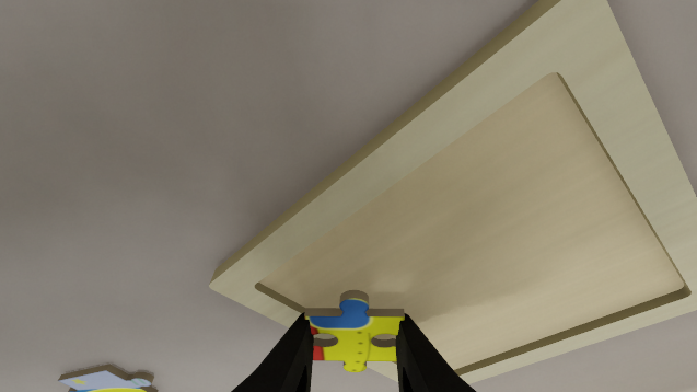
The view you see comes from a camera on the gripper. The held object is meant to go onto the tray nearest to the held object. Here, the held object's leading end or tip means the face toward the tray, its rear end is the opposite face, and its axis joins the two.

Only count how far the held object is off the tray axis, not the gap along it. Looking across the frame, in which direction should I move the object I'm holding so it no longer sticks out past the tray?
To the right.

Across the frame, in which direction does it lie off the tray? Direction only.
left

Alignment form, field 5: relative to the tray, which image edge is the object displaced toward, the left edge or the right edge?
Left edge

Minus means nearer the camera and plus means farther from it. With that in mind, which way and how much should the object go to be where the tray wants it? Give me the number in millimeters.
-15.2 mm

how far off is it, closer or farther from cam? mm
farther, 15.2 mm

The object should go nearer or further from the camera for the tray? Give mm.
Nearer, 15.2 mm.
